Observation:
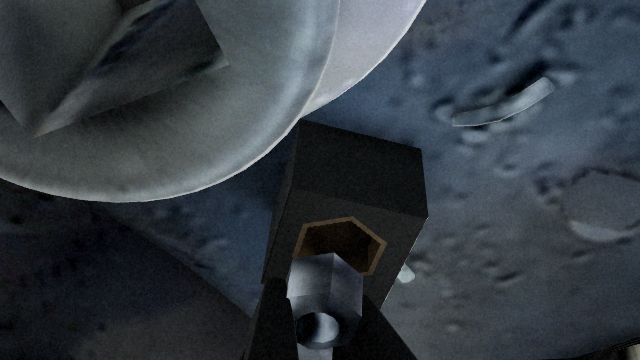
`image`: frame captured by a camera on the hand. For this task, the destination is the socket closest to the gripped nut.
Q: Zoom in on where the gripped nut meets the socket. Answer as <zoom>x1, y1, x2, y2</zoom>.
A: <zoom>210, 180, 390, 360</zoom>
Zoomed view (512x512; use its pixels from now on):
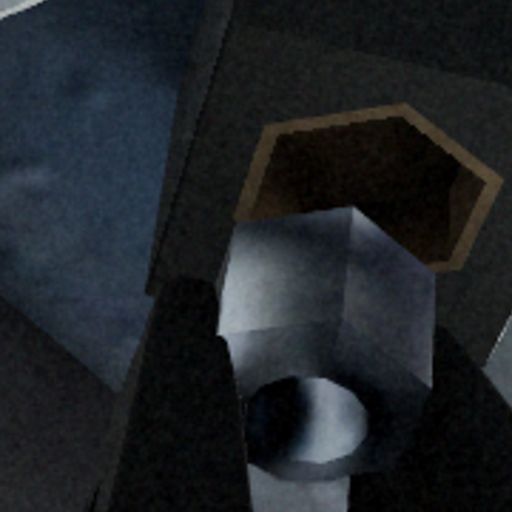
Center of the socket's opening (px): [366, 199]
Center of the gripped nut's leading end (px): [320, 289]
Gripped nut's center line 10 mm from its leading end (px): [309, 393]
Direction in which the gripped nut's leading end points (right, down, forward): [0.08, -0.57, 0.82]
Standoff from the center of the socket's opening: 9 mm
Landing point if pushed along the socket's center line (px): [327, 199]
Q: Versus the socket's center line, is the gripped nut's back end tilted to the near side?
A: Yes
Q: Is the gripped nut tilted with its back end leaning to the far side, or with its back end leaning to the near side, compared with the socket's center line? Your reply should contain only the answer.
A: Near side
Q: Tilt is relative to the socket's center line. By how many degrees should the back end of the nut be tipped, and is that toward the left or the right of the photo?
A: 2°, toward the right.
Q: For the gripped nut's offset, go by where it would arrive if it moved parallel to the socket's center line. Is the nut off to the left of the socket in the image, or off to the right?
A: It's off to the left.
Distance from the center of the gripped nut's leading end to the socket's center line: 3 mm
